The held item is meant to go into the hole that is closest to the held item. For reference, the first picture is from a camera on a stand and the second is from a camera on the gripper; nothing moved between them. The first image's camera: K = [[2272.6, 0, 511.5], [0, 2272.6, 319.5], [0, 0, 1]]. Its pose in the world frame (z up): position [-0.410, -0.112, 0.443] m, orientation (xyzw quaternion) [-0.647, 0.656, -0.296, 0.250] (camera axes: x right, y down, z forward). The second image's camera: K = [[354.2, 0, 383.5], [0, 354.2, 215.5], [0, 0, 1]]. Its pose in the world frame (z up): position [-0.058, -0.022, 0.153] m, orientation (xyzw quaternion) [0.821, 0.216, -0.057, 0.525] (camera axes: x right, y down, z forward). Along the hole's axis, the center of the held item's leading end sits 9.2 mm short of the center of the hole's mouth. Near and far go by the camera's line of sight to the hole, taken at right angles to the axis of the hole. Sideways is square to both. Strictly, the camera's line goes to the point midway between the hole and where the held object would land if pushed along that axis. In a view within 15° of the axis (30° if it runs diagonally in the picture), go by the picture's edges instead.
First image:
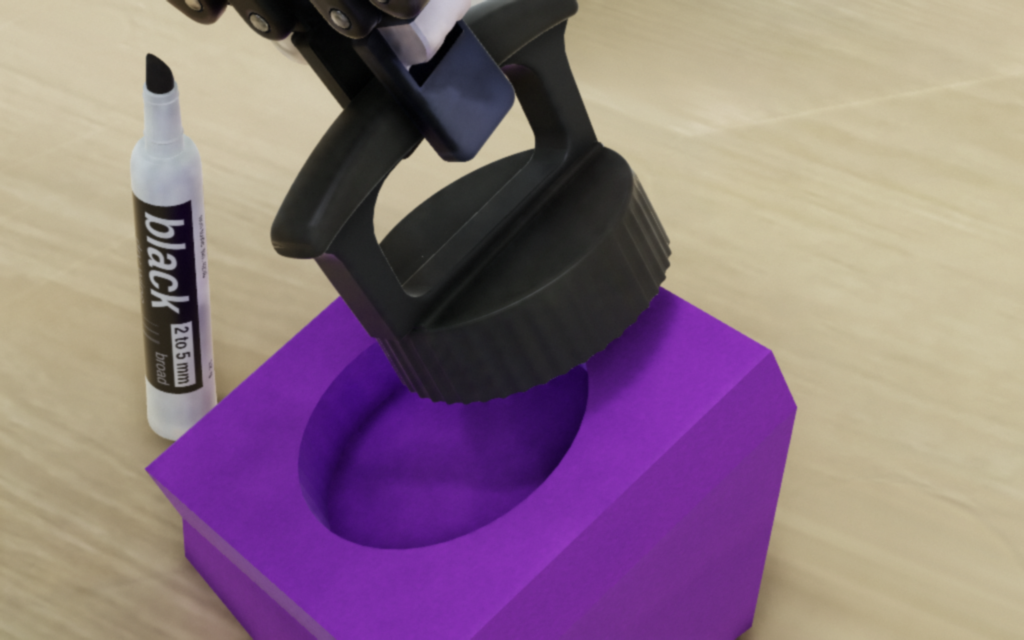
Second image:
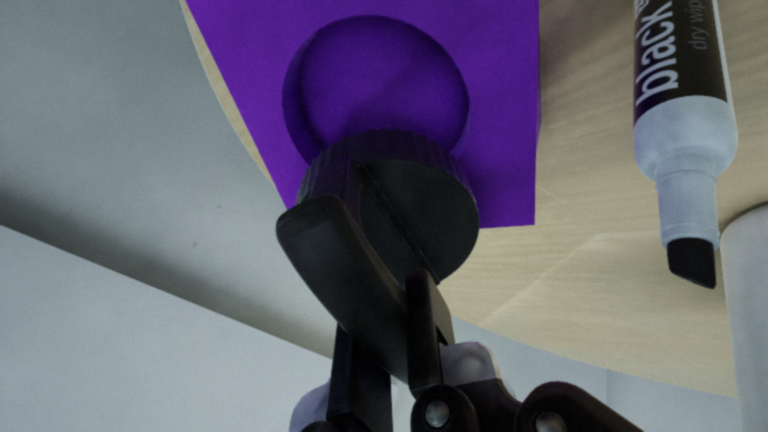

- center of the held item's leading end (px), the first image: (532, 304)
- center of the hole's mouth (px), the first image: (440, 421)
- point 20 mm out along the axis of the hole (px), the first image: (405, 364)
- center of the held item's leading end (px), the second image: (383, 204)
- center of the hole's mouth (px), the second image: (373, 121)
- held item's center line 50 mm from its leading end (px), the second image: (392, 306)
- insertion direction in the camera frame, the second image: [0.17, -0.61, 0.77]
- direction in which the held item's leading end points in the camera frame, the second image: [-0.05, -0.64, 0.77]
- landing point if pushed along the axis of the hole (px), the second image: (387, 192)
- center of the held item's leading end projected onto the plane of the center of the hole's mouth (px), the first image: (546, 331)
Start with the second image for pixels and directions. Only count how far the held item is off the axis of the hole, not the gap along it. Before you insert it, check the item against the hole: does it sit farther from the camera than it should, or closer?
Farther
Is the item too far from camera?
Yes
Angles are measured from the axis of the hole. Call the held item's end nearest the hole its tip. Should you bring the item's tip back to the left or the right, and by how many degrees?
The right, 12.5°
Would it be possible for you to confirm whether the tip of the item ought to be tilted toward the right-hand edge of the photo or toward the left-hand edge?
It ought to be tilted toward the right-hand edge.
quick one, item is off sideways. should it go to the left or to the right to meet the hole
to the left
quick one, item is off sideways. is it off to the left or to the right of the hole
to the right
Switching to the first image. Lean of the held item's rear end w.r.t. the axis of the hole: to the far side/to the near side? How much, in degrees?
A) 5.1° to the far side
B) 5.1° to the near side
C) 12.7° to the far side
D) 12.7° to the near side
C
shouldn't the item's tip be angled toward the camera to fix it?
no
